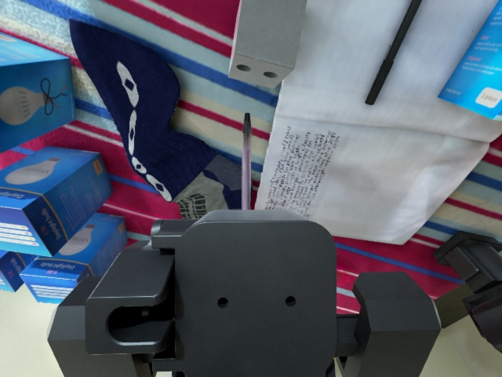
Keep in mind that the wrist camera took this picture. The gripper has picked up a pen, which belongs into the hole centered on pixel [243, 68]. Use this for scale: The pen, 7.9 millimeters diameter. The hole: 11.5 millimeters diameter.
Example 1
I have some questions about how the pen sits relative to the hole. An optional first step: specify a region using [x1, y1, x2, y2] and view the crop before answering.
[190, 30, 310, 150]
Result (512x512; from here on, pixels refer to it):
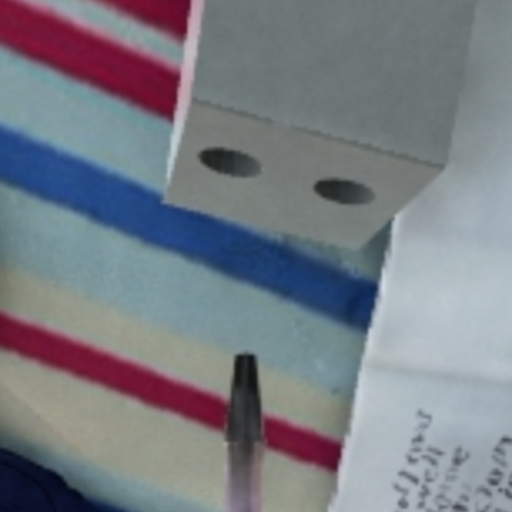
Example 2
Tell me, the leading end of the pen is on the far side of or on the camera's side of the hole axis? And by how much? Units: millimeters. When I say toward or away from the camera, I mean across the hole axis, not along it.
6.3 mm to the far side
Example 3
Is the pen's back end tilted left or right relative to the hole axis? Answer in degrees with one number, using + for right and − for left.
8.6
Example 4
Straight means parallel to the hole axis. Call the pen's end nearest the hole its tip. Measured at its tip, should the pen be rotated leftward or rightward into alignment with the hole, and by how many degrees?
Rightward, 8.6°
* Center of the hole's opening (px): [231, 163]
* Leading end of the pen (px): [245, 349]
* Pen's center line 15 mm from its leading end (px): [244, 431]
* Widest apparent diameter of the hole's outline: 67 px
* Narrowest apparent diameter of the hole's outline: 25 px
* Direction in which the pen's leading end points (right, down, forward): [0.02, -0.98, -0.20]
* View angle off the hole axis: 70.1°
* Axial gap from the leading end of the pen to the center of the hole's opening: 29.3 mm
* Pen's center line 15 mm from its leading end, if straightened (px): [232, 430]
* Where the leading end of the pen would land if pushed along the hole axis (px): [272, 185]
